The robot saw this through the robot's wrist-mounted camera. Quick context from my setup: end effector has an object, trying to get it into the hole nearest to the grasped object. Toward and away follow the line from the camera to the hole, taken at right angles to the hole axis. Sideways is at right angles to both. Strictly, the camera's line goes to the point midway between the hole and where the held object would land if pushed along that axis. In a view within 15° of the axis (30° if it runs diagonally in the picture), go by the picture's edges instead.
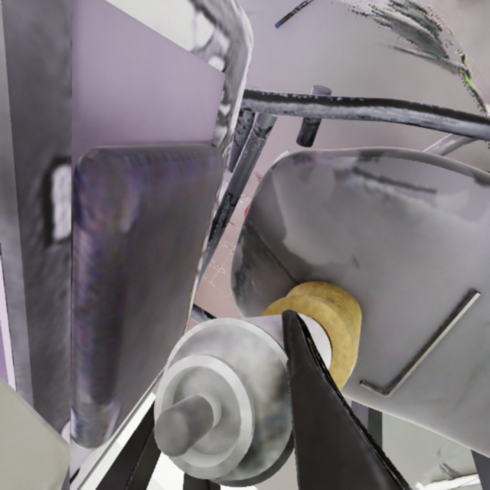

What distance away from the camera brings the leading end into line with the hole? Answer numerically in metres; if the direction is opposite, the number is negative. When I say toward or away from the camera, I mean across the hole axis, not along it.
0.0041
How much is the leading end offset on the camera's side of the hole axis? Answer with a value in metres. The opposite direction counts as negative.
0.0041
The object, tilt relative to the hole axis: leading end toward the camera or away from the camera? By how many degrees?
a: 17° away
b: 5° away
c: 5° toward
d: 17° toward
b
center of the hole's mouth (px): (298, 347)
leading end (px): (294, 349)
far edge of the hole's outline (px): (272, 360)
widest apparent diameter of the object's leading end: 77 px
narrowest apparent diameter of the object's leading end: 69 px
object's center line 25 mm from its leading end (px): (286, 354)
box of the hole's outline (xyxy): [268, 313, 332, 382]
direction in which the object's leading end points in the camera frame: [0.36, 0.20, 0.91]
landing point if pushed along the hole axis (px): (303, 345)
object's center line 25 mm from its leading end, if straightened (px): (283, 354)
